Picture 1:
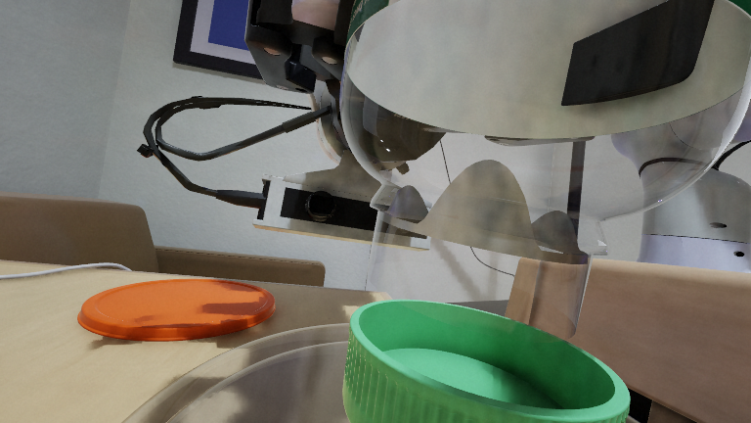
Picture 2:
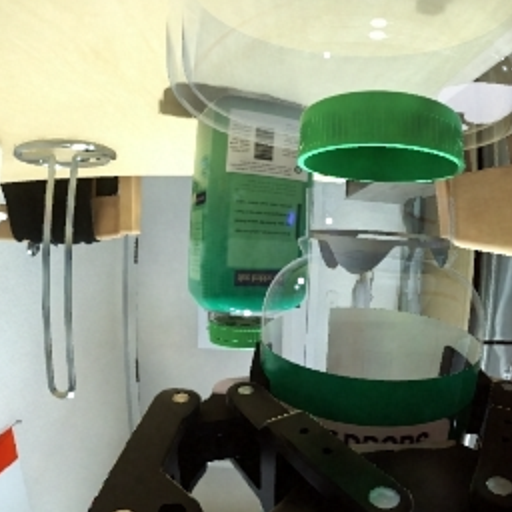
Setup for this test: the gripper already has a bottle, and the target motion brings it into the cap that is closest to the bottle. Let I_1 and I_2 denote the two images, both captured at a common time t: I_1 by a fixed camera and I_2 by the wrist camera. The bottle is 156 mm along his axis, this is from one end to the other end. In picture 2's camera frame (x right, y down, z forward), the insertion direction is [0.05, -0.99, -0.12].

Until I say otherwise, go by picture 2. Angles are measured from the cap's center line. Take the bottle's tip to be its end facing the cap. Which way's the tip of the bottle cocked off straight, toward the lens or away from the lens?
Toward
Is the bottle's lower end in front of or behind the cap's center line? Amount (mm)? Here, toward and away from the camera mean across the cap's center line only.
4.8 mm in front
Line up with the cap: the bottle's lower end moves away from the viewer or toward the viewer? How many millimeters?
4.8 mm away
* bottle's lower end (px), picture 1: (460, 289)
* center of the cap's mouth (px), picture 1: (469, 337)
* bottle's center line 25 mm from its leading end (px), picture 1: (480, 196)
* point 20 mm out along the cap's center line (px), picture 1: (478, 256)
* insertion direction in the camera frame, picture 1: [-0.13, 0.99, -0.03]
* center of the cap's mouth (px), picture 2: (381, 165)
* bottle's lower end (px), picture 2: (380, 191)
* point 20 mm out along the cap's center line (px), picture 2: (379, 221)
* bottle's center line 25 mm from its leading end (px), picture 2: (377, 264)
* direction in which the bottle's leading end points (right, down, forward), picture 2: [0.02, -0.97, -0.23]
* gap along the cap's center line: 10.4 mm
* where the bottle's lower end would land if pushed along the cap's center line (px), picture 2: (381, 162)
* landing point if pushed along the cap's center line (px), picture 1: (455, 329)
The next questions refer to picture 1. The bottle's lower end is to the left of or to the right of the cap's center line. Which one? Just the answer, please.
left
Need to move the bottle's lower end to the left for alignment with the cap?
no
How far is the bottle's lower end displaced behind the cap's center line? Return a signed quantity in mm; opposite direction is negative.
3.5
